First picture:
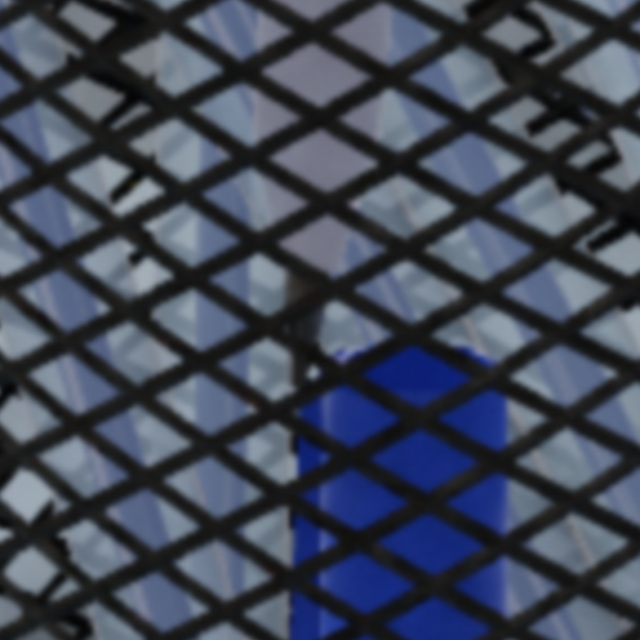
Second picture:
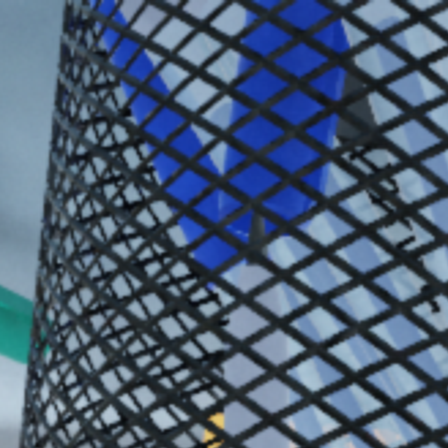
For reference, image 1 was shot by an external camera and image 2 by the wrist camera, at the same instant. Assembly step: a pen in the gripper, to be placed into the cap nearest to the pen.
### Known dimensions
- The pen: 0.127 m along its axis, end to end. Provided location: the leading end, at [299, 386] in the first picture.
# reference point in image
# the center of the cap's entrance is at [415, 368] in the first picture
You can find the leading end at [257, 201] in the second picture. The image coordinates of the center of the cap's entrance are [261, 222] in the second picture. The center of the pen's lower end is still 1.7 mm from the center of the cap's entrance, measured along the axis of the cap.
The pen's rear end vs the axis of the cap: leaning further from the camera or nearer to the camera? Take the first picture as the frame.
further
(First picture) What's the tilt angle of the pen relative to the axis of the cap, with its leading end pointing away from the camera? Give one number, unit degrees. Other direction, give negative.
-16
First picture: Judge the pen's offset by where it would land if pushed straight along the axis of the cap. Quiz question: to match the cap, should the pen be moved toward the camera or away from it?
Away from it
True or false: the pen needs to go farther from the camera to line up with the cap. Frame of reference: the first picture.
True
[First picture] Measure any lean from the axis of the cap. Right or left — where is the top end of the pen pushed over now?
It is pushed over to the right.
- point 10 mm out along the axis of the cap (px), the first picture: [416, 183]
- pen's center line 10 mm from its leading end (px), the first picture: [313, 187]
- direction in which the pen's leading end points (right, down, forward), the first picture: [-0.06, 1.00, 0.05]
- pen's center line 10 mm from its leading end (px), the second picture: [257, 309]
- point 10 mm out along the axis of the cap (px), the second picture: [248, 317]
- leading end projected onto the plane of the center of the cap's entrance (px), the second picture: [259, 184]
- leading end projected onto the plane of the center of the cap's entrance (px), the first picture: [299, 418]
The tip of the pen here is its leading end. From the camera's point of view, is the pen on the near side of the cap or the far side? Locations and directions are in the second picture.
The near side.
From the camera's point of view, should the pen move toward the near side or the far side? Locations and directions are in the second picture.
Toward the far side.
